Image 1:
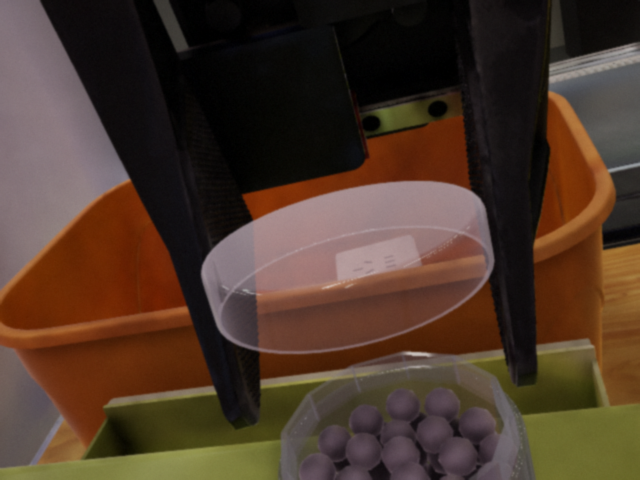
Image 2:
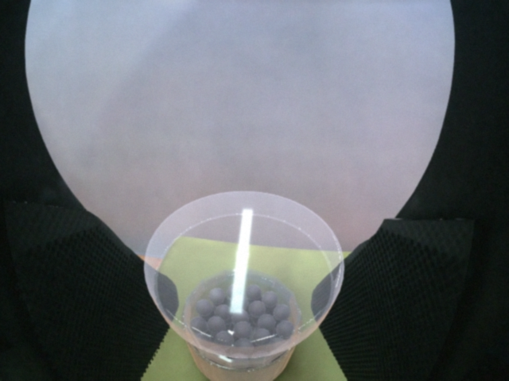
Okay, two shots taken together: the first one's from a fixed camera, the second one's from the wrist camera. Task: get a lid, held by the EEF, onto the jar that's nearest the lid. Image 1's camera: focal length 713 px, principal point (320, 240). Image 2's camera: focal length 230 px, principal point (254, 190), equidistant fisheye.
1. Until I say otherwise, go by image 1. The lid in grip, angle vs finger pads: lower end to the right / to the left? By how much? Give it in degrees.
Right, 0.4°
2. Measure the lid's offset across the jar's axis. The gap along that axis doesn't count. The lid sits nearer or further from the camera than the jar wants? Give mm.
Further, 7 mm.
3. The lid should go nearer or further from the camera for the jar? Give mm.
Nearer, 7 mm.
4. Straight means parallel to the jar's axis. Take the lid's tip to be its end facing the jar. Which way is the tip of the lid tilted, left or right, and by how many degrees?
Left, 2.3 degrees
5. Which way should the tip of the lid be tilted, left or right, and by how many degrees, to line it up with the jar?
Right, 2.3 degrees
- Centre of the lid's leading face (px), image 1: (351, 280)
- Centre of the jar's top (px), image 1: (391, 424)
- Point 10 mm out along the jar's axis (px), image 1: (381, 389)
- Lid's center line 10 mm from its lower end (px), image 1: (340, 237)
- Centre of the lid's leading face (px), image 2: (244, 269)
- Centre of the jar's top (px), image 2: (241, 309)
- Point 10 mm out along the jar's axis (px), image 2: (242, 296)
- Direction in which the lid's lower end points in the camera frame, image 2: [-0.03, 0.84, 0.54]
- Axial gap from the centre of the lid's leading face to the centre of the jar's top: 34 mm
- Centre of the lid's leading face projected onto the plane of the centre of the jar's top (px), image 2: (242, 322)
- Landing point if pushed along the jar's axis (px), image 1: (388, 404)
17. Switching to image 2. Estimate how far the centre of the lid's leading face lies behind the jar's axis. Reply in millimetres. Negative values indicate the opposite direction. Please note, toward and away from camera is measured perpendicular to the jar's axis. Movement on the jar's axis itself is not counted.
-7
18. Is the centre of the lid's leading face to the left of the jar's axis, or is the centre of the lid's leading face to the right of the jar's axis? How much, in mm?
0 mm
